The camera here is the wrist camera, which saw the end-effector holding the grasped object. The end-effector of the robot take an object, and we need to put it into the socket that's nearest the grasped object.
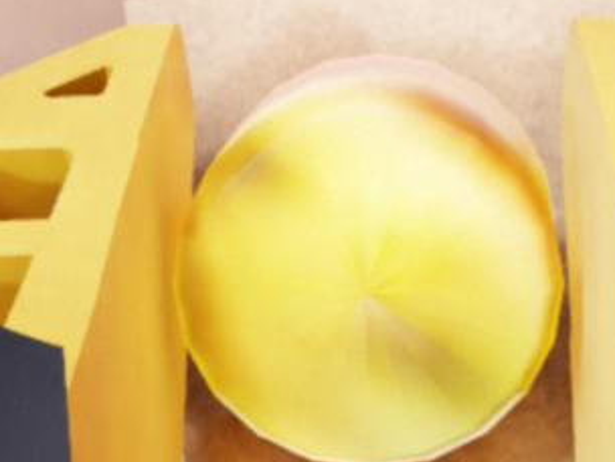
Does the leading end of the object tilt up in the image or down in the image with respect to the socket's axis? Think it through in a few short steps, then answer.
Leading end at (381, 221)
10 mm back along its center line: (372, 261)
If it were straight, that would be at (371, 218)
The difference has a component of 43.0 px down in the image
At about 12.36 px/mm, that's 43.0 / 12.36 = 3.5 mm
Its back end leans asin(3.5 / 10) = 20° that way, so its leading end points up in the image
=> Up
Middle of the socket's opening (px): (388, 222)
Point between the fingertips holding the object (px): (378, 49)
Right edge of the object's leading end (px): (552, 221)
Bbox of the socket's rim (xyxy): [222, 57, 554, 397]
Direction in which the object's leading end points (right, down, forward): [0.02, -0.13, 0.99]
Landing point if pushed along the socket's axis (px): (387, 223)
